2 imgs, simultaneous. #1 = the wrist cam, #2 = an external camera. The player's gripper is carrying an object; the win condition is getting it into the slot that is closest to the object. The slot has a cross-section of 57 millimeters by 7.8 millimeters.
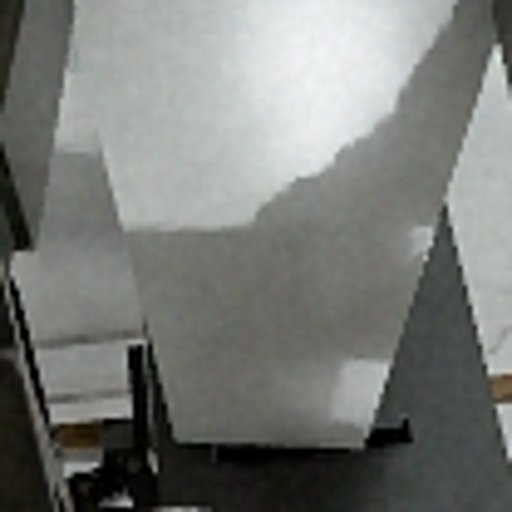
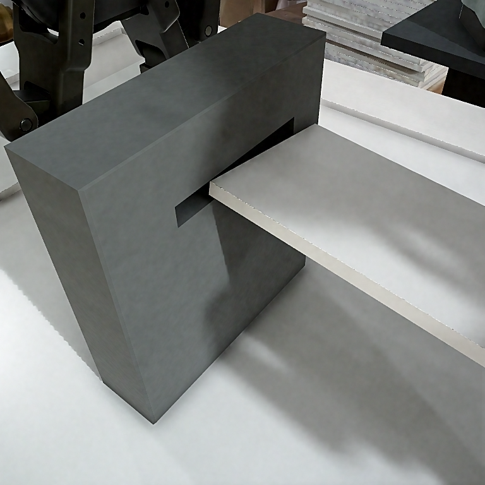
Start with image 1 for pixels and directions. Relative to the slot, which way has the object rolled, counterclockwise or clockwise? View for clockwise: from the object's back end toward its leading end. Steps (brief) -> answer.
Across its leading end, its midline runs from (176, 433) to (363, 440)
Matched to the slot, that would run from (176, 446) to (361, 427)
So it's rolled about 8° clockwise
So: clockwise

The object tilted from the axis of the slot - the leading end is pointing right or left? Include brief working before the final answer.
Leading end at (269, 436)
50 mm back along its center line: (270, 385)
If it were straight, that would be at (264, 400)
The difference has a component of 6.5 px right
At about 4.01 px/mm, that's 6.5 / 4.01 = 1.6 mm
Its back end leans asin(1.6 / 50) = 2° that way, so its leading end points left
So: left

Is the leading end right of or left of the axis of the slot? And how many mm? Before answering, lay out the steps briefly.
Leading end at (269, 436), slot at (311, 439)
Gap along the axis ≈ 1.0 mm
Pushed straight in, it lands at (269, 437)
Its miss has a component of 41.9 px left
Scale that way ≈ 3.47 px/mm
Offset = 41.9 / 3.47 = 12.1 mm
So: left, 12.1 mm

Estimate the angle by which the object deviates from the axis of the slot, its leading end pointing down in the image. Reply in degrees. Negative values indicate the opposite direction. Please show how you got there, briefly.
Leading end at (269, 436)
50 mm back along its center line: (270, 385)
If it were straight, that would be at (264, 400)
The difference has a component of 14.6 px up in the image
At about 4.09 px/mm, that's 14.6 / 4.09 = 3.6 mm
Its back end leans asin(3.6 / 50) = 4° that way, so its leading end points down in the image
So: 4
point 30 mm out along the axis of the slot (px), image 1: (312, 419)
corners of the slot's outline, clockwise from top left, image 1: (212, 436), (407, 415), (413, 443), (215, 464)
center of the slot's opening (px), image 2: (240, 167)
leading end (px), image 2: (266, 155)
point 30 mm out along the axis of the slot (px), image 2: (324, 206)
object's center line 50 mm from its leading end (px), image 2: (405, 231)
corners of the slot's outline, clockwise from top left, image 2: (174, 207), (294, 116), (293, 136), (177, 228)
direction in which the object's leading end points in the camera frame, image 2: [-0.76, -0.50, 0.42]
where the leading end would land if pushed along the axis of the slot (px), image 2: (264, 154)

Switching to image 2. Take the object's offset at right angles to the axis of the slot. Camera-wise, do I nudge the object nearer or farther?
nearer

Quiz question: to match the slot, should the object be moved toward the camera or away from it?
Toward it
